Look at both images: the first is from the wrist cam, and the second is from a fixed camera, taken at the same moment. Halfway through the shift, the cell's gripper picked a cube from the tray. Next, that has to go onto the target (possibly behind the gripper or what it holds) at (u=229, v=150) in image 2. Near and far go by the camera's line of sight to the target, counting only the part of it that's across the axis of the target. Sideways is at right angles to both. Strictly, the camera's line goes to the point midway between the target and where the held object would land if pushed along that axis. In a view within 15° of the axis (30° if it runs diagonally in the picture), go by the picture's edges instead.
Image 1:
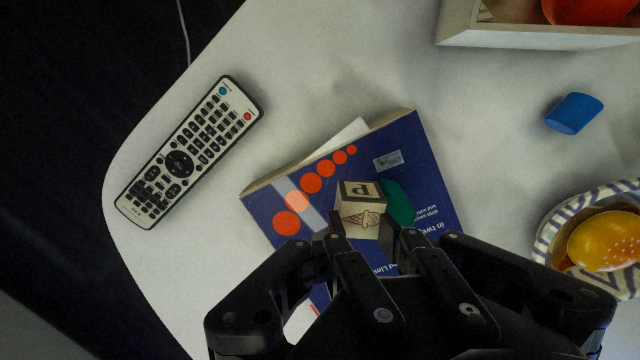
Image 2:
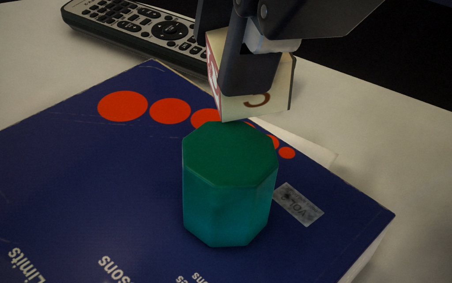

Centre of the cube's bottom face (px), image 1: (354, 197)
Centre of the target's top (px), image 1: (390, 218)
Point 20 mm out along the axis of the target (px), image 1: (396, 232)
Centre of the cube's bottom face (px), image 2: (247, 94)
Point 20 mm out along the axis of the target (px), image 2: (233, 112)
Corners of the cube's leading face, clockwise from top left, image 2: (208, 80), (271, 68), (290, 110), (221, 123)
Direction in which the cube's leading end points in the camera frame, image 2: [0.03, 0.65, 0.76]
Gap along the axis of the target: 3 mm
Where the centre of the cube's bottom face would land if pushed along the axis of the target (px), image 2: (247, 99)
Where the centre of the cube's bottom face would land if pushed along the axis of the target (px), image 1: (354, 196)
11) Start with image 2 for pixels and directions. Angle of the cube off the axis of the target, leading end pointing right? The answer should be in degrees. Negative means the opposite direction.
4
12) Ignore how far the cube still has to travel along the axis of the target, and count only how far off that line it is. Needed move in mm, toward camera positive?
35 mm
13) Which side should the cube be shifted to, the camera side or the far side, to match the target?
The camera side, 35 mm.
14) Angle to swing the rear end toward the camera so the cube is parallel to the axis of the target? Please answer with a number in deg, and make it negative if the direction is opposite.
-7
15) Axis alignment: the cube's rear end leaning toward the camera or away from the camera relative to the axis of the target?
Toward
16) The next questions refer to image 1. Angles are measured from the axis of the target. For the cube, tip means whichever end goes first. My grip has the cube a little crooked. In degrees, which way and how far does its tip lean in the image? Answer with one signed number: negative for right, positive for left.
2°
